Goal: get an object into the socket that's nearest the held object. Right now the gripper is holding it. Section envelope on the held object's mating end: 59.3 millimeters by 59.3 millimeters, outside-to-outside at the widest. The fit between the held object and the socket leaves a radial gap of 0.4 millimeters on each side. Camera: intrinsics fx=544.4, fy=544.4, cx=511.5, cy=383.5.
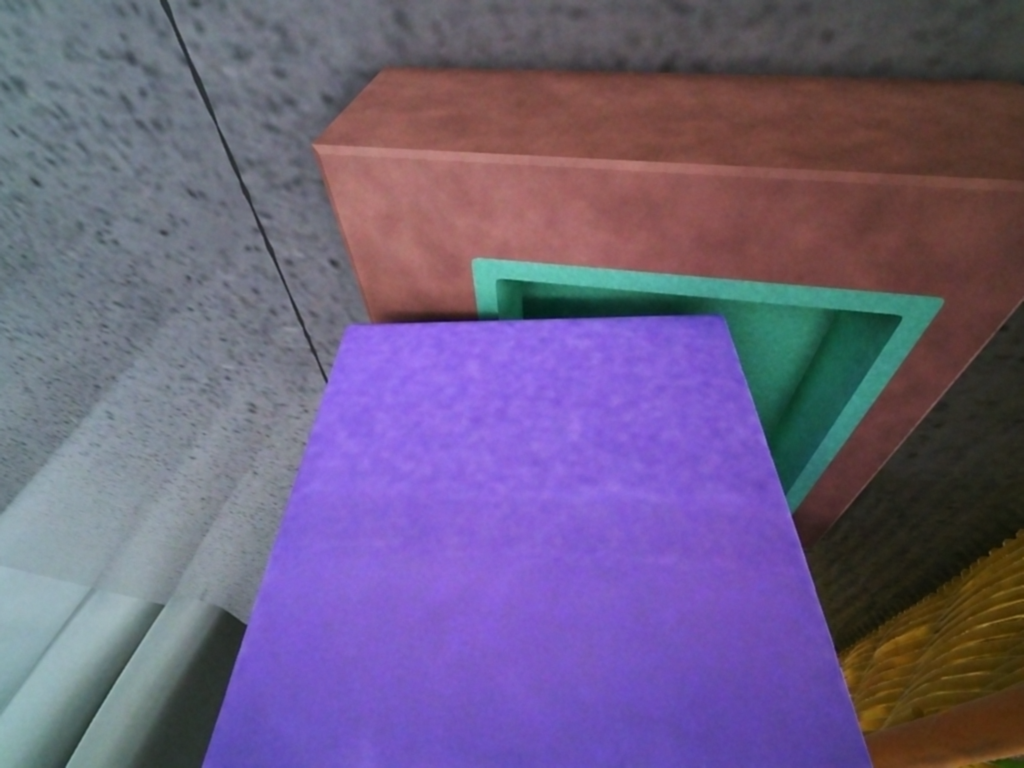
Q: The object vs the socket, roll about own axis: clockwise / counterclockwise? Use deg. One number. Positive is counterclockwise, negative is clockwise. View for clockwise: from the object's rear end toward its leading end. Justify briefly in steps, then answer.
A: Across its leading end, its midline runs from (388, 431) to (689, 425)
Matched to the socket, that would run from (387, 429) to (688, 427)
So it's rolled about 1° counterclockwise
Answer: 1
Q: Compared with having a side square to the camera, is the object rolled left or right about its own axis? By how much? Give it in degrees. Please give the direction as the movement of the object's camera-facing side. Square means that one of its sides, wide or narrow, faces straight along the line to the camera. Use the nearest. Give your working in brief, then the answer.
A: Across its leading end, its midline runs from (388, 431) to (689, 425)
Square to the camera, that would run from (387, 428) to (688, 428)
So it's rolled about 2° left
Answer: 2 degrees left
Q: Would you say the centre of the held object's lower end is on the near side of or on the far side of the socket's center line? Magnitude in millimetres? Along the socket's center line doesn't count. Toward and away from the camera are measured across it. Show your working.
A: Leading end at (536, 428), socket at (657, 416)
Gap along the axis ≈ 5.3 mm
Pushed straight in, it lands at (540, 407)
Its miss has a component of 7.9 px to the far side
Scale that way ≈ 3.14 px/mm
Offset = 7.9 / 3.14 = 2.5 mm
Answer: 2.5 mm to the far side
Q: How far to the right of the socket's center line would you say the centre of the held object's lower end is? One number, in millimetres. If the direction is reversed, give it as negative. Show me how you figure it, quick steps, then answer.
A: Leading end at (536, 428), socket at (657, 416)
Gap along the axis ≈ 5.3 mm
Pushed straight in, it lands at (540, 407)
Its miss has a component of 116.4 px left
Scale that way ≈ 5.12 px/mm
Offset = 116.4 / 5.12 = 22.7 mm
Answer: -22.7
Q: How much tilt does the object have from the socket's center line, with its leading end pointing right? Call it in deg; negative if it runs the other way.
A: -10
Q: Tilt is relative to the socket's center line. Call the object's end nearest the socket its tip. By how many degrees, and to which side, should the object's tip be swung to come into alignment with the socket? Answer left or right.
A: 10 degrees, right
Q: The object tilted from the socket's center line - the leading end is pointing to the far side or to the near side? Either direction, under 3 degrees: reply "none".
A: none
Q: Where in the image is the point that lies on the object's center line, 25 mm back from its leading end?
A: (536, 549)
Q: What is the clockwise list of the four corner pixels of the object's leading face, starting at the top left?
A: (344, 321), (724, 310), (666, 501), (417, 503)
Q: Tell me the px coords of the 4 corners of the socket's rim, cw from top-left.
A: (493, 277), (905, 315), (773, 515), (512, 475)
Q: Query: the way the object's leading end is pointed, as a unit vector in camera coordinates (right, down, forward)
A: [0.03, -0.76, 0.65]
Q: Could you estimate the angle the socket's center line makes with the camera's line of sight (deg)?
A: 51
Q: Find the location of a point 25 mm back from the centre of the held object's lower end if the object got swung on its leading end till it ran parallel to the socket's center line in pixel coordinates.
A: (509, 547)
